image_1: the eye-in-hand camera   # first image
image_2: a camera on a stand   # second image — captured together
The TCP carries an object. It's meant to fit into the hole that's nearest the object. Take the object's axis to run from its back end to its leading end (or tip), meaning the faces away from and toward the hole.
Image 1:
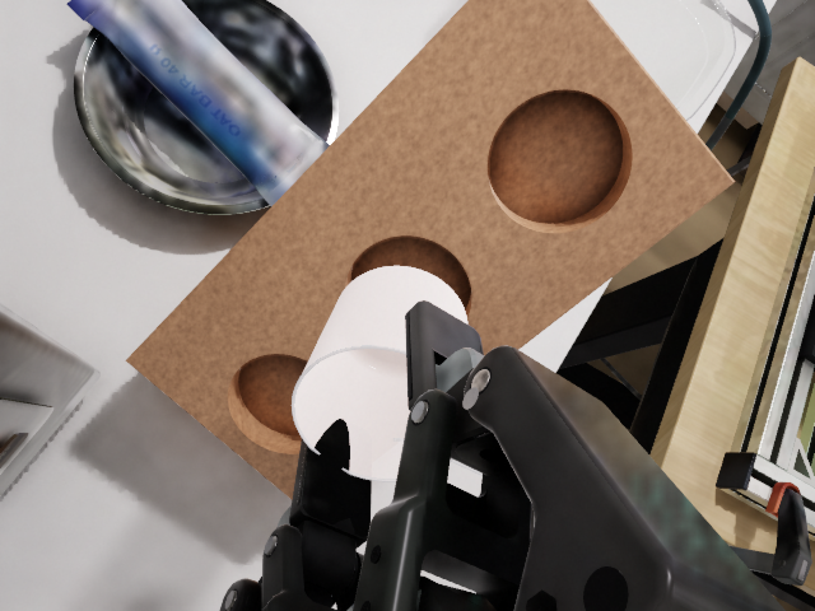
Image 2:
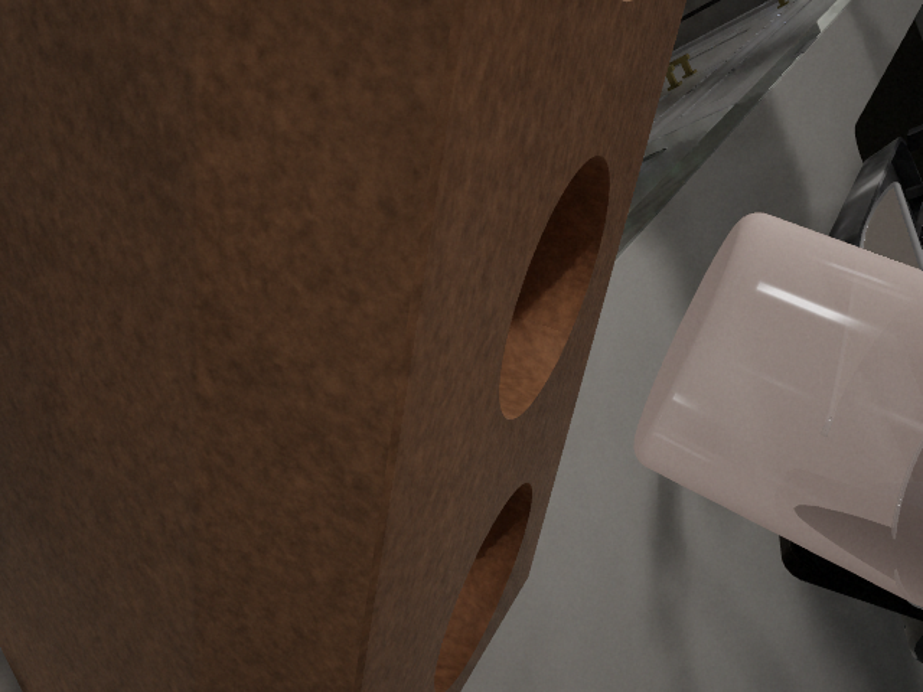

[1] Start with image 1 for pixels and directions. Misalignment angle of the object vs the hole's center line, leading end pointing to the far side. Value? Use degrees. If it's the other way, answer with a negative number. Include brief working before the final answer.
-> If it were straight, the object would be seen about 25° from end-on
It's seen about 34° from end-on
Its back end leans 34 - 25 = 9° to the far side, so its leading end points to the near side
=> -9
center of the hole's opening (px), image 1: [407, 297]
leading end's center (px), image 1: [401, 320]
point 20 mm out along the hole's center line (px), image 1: [402, 319]
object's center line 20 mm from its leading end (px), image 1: [393, 356]
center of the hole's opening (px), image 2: [558, 291]
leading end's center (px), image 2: [684, 333]
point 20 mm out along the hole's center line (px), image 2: [672, 330]
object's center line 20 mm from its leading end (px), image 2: [803, 386]
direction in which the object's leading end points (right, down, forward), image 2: [-0.90, -0.41, 0.15]
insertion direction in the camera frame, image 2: [-0.89, -0.34, 0.31]
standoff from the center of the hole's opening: 22.0 mm
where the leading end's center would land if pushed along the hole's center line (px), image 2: [558, 290]
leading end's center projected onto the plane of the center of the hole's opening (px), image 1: [407, 296]

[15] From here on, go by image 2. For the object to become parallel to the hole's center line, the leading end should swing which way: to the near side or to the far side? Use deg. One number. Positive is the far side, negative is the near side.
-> 8

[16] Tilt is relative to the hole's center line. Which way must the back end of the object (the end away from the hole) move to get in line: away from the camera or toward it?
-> Toward it

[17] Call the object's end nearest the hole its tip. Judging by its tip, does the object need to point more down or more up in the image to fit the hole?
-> down

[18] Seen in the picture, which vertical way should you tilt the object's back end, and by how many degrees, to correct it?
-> Up, 5°
